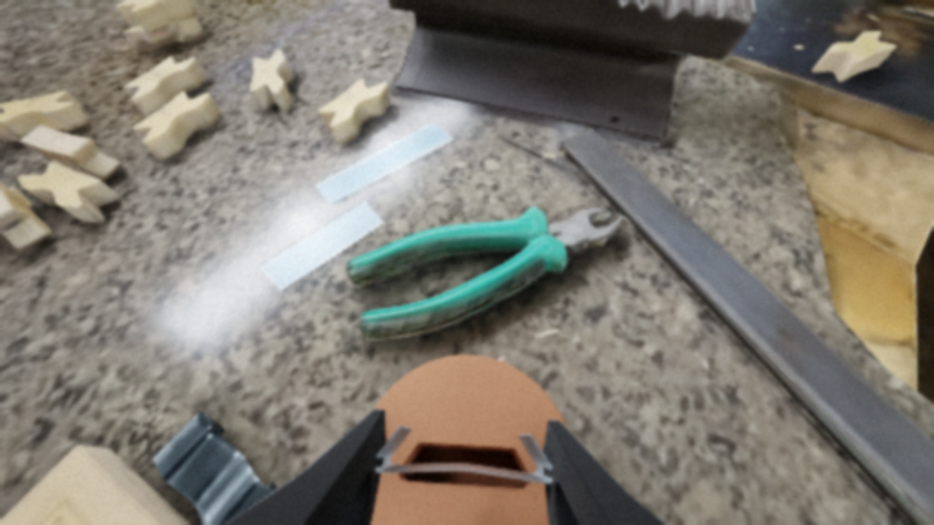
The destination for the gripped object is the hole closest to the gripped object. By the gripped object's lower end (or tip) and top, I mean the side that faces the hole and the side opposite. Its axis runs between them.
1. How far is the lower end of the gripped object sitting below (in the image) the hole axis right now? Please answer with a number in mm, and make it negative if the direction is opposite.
-2.6
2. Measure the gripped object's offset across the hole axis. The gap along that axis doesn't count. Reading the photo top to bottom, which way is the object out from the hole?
Toward the top
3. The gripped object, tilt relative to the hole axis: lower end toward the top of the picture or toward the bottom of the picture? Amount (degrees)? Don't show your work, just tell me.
Up, 5.5°
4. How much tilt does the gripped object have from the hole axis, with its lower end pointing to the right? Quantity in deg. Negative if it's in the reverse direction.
-1.3
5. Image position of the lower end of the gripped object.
[464, 451]
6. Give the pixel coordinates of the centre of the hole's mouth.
[465, 464]
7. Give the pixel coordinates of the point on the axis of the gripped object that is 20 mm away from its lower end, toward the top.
[464, 453]
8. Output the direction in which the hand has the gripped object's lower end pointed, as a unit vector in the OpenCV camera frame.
[-0.01, 0.43, 0.90]
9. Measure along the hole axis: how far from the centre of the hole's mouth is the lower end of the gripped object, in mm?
Hard to tell when looking along the axis: probably 15 to 31 mm. A look from the side would help.
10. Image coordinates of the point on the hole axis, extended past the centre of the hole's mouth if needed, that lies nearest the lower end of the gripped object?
[464, 460]
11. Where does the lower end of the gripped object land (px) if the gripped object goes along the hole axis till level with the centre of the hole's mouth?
[465, 456]
